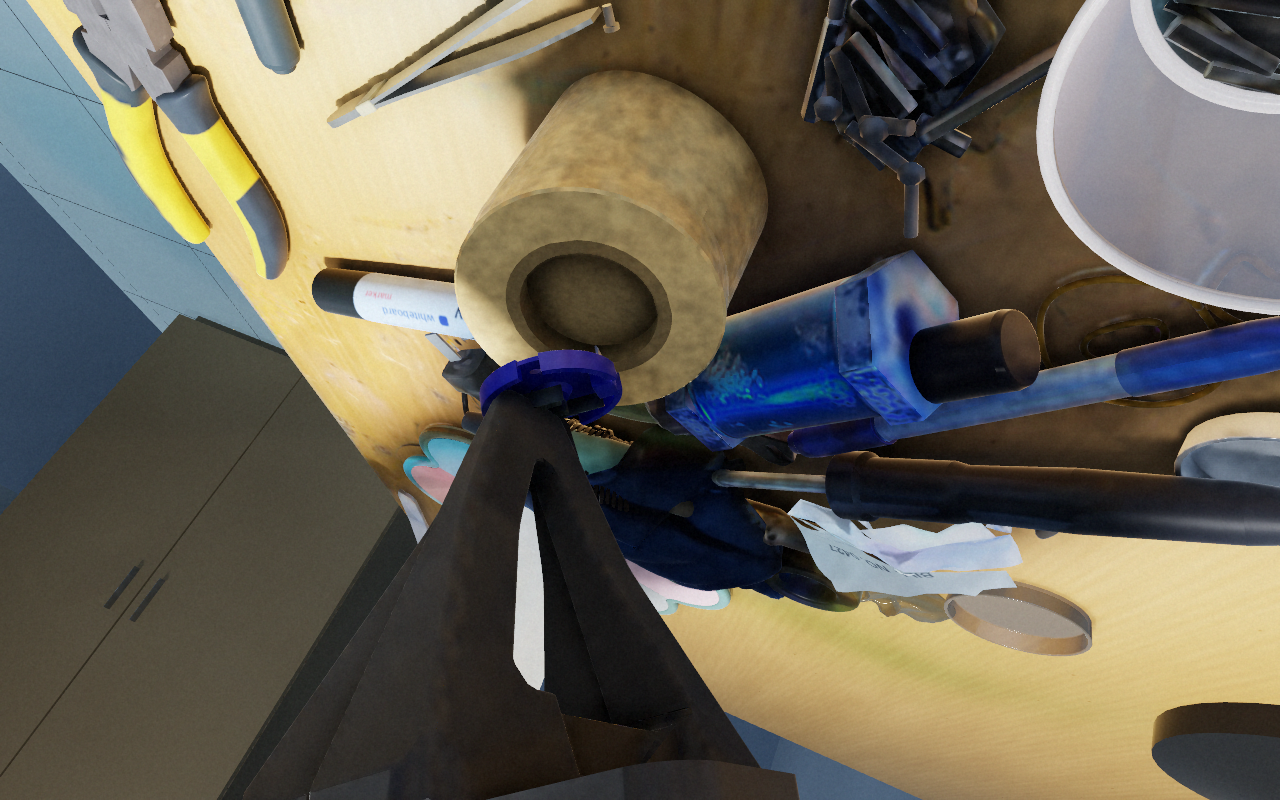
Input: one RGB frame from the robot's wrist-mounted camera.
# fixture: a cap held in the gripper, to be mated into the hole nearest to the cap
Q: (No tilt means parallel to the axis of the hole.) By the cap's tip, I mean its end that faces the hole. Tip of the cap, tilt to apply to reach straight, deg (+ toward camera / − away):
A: -12.5°
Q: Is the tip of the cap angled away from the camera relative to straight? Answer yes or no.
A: no
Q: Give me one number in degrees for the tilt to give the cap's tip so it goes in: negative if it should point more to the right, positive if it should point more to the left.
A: -24.2°
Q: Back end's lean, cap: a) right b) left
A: a
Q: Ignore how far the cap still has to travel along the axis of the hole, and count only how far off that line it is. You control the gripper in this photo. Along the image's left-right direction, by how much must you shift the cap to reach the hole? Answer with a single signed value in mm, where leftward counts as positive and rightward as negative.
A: -4.9 mm
